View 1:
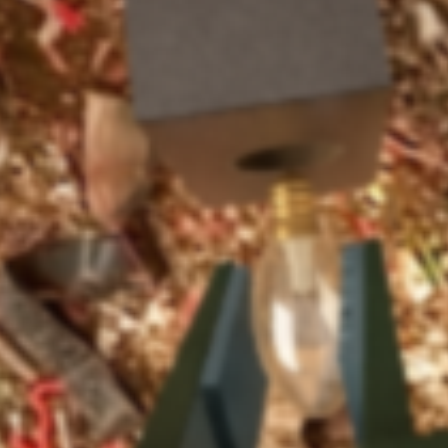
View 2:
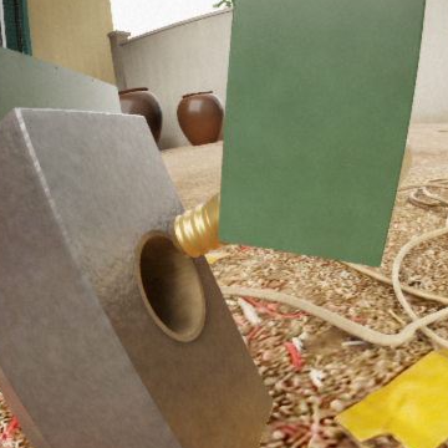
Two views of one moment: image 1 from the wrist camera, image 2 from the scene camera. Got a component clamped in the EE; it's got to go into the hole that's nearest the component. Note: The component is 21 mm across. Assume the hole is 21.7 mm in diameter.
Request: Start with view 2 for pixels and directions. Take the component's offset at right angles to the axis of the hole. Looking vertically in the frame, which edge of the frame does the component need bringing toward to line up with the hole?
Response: The bottom edge
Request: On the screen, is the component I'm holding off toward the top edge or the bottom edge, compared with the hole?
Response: top
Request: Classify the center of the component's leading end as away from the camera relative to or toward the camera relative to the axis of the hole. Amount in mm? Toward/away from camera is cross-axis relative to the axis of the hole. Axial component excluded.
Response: 0.6 mm toward
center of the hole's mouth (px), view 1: (286, 158)
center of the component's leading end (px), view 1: (288, 172)
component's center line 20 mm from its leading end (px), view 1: (300, 274)
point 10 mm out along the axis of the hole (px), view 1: (293, 206)
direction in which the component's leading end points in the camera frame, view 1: [-0.13, -0.93, 0.35]
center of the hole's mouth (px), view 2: (173, 284)
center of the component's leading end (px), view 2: (176, 241)
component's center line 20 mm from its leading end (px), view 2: (265, 202)
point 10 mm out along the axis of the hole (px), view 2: (214, 268)
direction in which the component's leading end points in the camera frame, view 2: [-0.88, 0.31, 0.35]
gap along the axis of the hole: 4.8 mm
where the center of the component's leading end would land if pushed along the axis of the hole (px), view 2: (157, 249)
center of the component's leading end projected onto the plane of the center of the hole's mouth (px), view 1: (285, 149)
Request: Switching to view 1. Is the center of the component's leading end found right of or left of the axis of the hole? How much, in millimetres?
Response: 0.1 mm left
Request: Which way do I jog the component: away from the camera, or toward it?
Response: away
